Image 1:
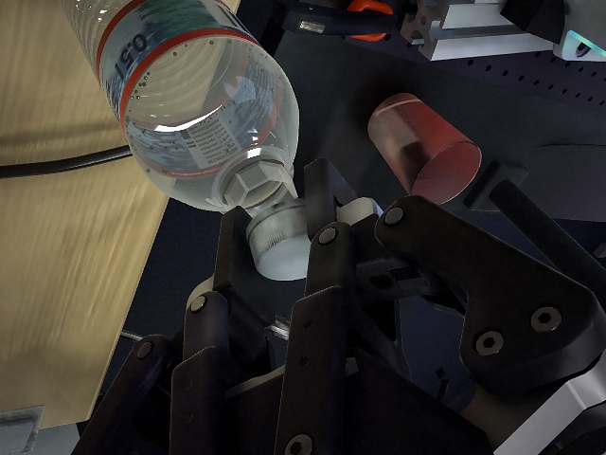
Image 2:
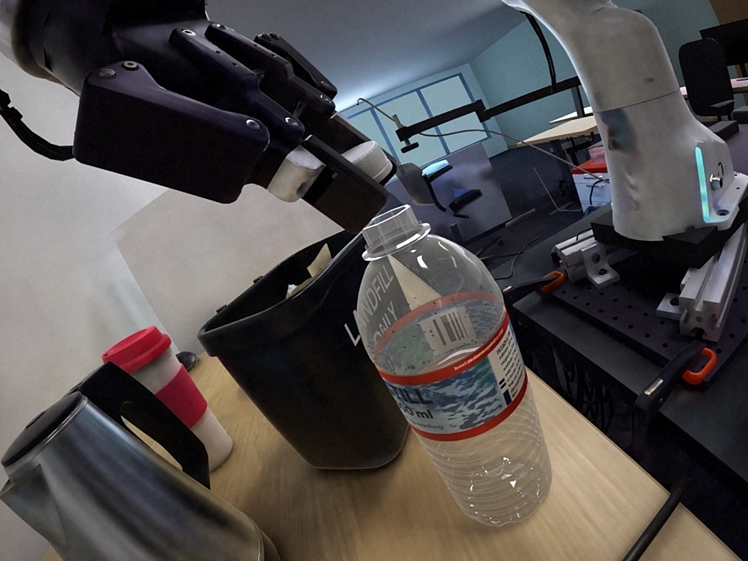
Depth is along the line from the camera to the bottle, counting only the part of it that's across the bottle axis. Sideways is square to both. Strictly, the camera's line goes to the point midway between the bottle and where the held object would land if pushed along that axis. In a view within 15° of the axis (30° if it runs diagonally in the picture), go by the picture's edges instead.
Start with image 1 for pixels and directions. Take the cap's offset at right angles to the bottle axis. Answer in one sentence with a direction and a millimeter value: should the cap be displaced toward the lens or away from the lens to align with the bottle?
It should be displaced 4 mm away from the lens.
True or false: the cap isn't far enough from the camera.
True
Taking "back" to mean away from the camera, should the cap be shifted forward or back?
back
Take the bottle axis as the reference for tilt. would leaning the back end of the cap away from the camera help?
no
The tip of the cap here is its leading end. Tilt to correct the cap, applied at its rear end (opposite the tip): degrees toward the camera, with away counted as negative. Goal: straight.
5°
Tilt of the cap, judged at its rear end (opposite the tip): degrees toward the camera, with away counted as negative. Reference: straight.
-5°
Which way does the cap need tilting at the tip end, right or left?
Left
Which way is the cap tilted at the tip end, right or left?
Right
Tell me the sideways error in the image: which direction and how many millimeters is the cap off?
Right, 3 mm
